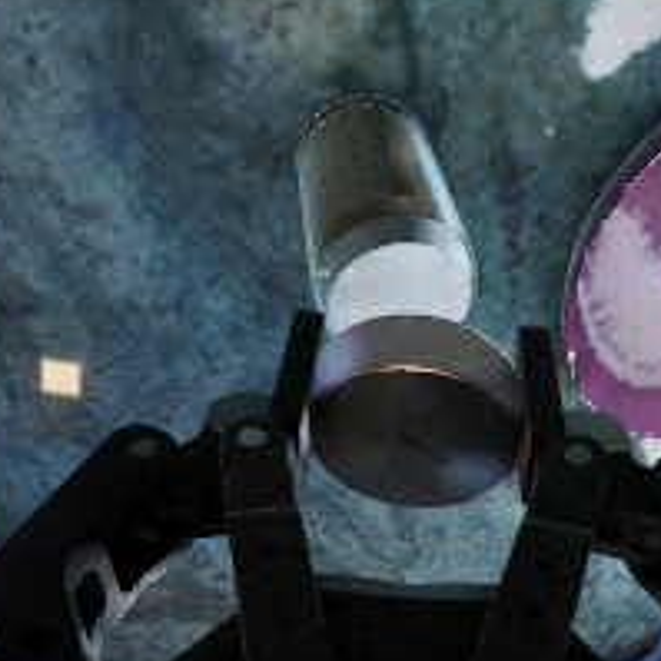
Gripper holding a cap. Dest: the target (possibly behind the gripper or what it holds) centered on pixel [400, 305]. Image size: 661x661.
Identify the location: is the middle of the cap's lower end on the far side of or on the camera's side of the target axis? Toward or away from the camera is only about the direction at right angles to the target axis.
Camera's side
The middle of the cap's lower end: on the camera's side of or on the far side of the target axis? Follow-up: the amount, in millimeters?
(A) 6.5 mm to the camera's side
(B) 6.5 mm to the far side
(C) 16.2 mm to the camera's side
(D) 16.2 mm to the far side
A
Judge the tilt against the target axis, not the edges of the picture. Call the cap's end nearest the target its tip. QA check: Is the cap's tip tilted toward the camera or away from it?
The tip is tilted 3.6° away from the camera.
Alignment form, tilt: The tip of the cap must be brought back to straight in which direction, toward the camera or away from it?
The tip must be brought back 3.6° toward the camera.
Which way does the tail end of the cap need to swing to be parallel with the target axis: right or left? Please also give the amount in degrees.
Right, 14.9°
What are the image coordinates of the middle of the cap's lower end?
(416, 392)
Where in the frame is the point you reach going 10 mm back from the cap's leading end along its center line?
(412, 426)
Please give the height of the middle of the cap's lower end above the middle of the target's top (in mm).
37.9 mm
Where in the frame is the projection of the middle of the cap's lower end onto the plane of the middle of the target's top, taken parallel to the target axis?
(388, 287)
